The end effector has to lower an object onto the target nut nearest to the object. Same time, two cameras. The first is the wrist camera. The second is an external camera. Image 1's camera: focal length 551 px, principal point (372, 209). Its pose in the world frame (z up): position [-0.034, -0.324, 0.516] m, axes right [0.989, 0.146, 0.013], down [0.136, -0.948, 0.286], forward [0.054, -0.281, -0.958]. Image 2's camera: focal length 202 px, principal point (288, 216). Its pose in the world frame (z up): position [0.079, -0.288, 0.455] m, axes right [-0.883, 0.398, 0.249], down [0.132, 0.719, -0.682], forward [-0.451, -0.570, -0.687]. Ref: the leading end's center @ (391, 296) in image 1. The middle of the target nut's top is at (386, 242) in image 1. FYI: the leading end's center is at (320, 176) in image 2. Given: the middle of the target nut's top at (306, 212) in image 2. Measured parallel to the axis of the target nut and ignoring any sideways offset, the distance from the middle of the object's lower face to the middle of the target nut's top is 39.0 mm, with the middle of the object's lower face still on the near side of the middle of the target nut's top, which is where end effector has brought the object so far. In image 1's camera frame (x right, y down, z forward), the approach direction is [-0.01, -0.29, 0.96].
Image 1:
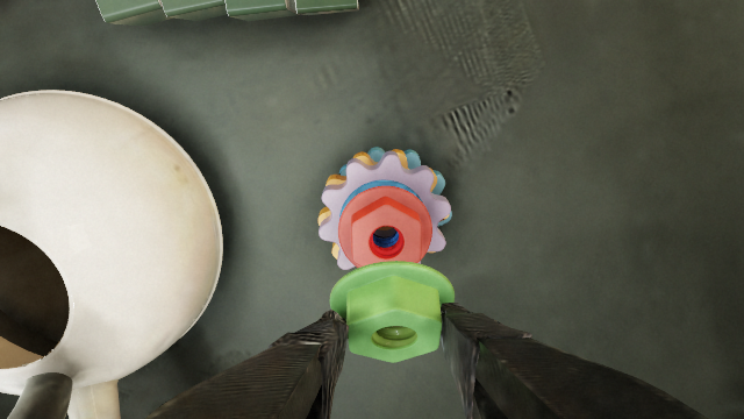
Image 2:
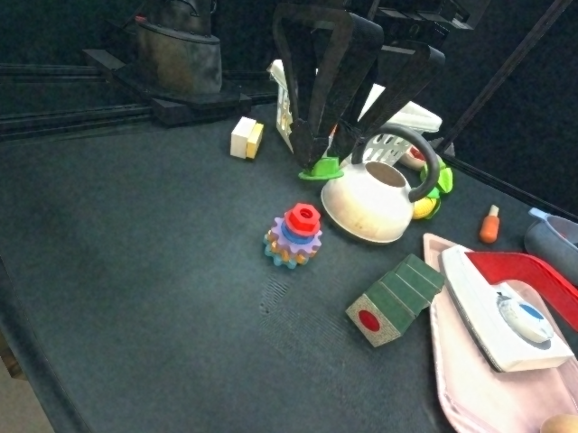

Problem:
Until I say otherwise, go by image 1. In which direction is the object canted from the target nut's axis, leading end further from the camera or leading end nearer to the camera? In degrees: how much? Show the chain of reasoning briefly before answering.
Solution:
Leading end at (391, 296)
10 mm back along its center line: (393, 328)
If it were straight, that would be at (393, 313)
The difference has a component of 17.2 px further from the camera
At about 3.41 px/mm, that's 17.2 / 3.41 = 5.0 mm
Its tail end leans asin(5.0 / 10) = 30° that way, so its leading end points nearer to the camera
Final answer: Nearer, 30°

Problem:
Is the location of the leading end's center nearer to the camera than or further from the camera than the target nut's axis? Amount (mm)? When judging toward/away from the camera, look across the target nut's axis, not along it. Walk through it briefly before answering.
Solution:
Image 1: leading end at (391, 296), target nut at (386, 242)
Image 2: leading end at (320, 176), target nut at (306, 212)
Let g be the gap along the axis, d the offset away from image 1's camera, and s the offset to the right in image 1
s ≈ -0.2 mm
In image 1 it looks 15.1 mm out along the axis: 0.35 g + 0.94 d = 15.1
In image 2 it looks 30.3 mm out along the axis: 0.76 g + 0.34 d - 0.56 s = 30.3
Solving: g = 39.0 mm, d = 1.5 mm
Final answer: Further, 1.5 mm
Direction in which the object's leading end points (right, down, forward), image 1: [-0.02, -0.73, 0.68]
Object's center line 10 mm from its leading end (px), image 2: (320, 162)
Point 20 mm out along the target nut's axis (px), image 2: (314, 196)
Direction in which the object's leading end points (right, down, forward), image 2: [0.06, 0.94, 0.35]
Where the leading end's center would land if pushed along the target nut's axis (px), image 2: (305, 211)
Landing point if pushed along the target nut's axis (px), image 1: (386, 247)

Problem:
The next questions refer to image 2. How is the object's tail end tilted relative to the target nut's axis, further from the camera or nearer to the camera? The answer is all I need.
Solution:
Further

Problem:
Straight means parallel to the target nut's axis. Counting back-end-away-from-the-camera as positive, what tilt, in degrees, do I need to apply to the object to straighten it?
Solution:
-19 degrees
